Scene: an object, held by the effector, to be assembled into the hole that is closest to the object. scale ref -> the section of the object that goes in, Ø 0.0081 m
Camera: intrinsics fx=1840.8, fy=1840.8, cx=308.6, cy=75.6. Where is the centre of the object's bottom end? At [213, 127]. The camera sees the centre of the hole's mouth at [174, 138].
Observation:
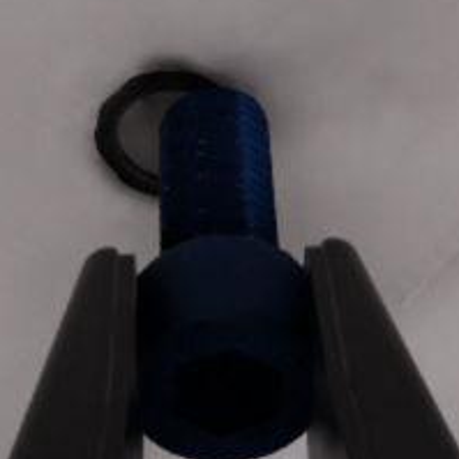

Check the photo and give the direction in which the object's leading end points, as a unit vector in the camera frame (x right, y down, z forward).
[-0.07, -0.56, 0.82]
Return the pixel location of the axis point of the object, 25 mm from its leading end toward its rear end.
[224, 358]
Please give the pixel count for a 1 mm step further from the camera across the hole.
10.6
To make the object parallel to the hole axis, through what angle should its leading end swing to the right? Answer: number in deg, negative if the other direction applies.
4
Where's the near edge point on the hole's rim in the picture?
[178, 90]
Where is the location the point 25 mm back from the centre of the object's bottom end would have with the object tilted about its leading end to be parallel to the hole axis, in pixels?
[198, 359]
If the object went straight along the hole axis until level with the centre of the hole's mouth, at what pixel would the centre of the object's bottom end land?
[214, 113]
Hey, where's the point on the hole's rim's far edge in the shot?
[171, 183]
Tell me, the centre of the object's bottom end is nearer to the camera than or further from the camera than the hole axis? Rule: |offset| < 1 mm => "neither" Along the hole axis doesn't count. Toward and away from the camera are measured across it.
Nearer
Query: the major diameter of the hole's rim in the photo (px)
115 px
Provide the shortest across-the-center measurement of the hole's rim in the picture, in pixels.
92 px
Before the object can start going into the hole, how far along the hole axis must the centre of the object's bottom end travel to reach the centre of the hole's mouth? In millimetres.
2 mm
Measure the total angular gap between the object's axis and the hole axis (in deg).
4°
